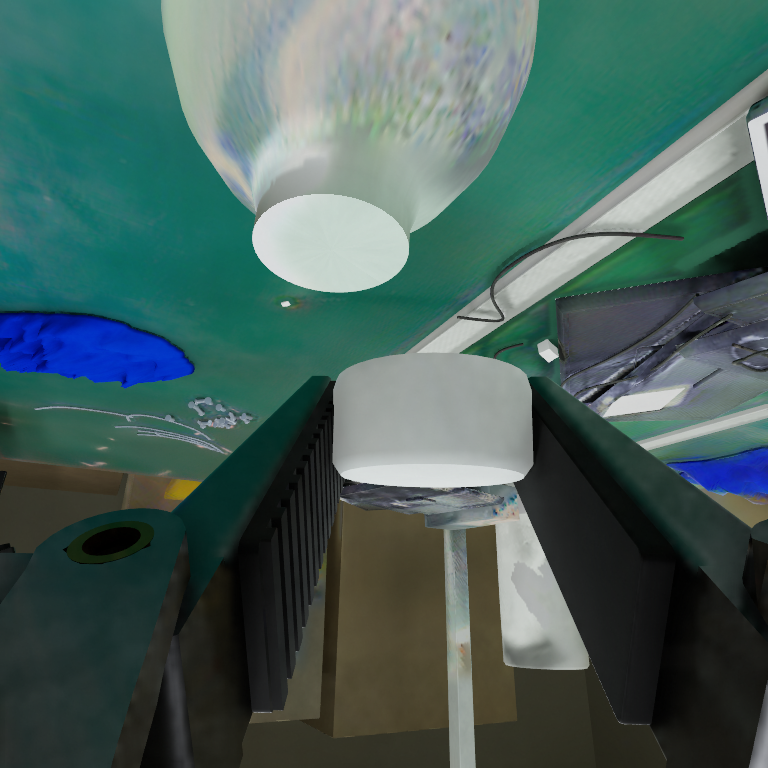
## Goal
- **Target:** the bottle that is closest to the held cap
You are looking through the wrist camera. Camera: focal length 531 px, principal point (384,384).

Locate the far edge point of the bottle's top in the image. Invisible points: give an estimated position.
(336,292)
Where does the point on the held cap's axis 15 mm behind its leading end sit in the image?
(431,466)
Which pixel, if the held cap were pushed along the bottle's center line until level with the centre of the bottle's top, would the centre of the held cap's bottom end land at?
(428,270)
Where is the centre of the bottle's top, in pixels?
(331,249)
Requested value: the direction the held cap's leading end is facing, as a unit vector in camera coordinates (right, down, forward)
[0.02, -0.96, 0.29]
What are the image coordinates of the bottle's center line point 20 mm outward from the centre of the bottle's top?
(325,341)
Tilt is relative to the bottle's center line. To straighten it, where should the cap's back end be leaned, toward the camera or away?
It should be leaned toward the camera.
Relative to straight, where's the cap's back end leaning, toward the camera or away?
It's leaning away from the camera.
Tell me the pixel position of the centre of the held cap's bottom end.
(430,385)
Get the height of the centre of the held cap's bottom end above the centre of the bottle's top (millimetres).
25.5 mm
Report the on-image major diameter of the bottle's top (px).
157 px
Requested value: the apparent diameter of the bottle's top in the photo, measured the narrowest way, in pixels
97 px
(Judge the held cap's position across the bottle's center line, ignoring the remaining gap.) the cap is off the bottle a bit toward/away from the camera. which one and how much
away, 6.2 mm
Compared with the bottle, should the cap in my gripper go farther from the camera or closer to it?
It should go closer to the camera.
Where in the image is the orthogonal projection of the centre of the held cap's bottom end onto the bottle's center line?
(323,369)
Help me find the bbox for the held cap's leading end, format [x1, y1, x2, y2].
[335, 351, 530, 409]
